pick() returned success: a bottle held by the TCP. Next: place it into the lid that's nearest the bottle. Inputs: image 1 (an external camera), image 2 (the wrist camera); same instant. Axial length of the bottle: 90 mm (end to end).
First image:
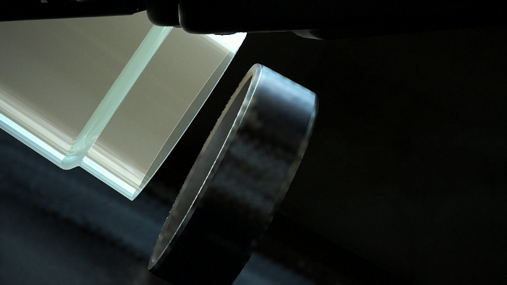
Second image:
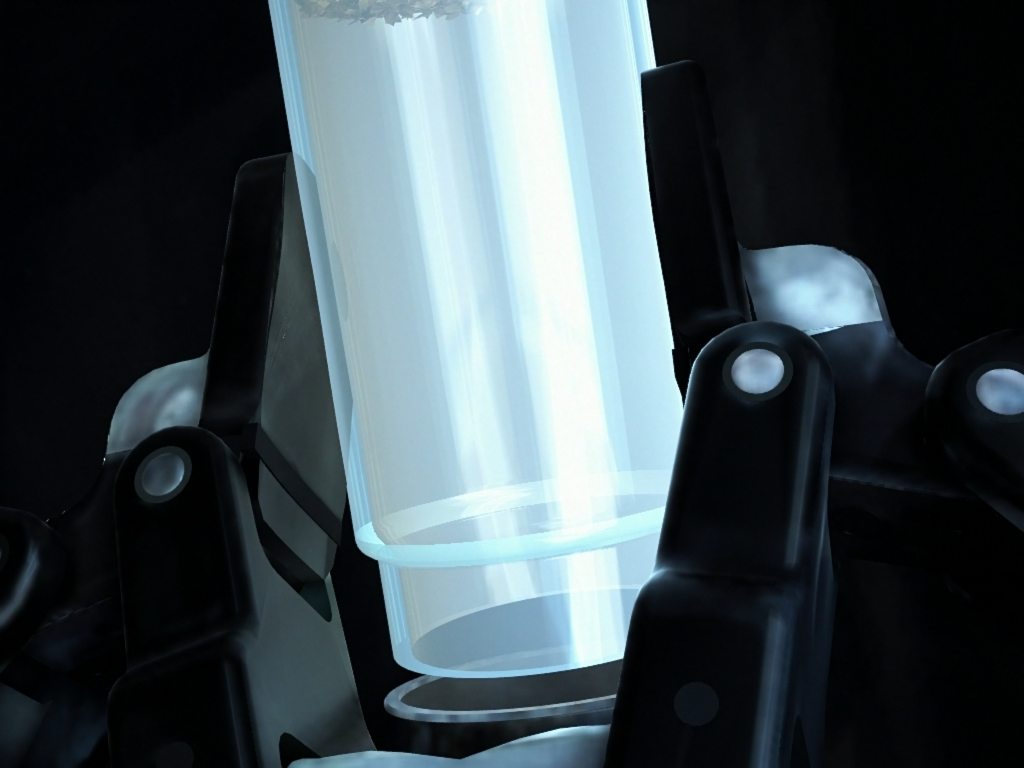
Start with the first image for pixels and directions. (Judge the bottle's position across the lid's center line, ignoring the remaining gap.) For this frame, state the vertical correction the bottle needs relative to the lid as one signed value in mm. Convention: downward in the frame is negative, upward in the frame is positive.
-7 mm
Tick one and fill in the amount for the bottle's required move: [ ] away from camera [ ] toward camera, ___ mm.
Toward camera, 1 mm
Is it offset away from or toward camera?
Away
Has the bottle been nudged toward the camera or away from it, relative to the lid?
Away from it
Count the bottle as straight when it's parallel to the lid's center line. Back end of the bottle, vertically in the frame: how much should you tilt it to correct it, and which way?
6°, down
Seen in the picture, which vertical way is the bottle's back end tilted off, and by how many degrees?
Up, 6°
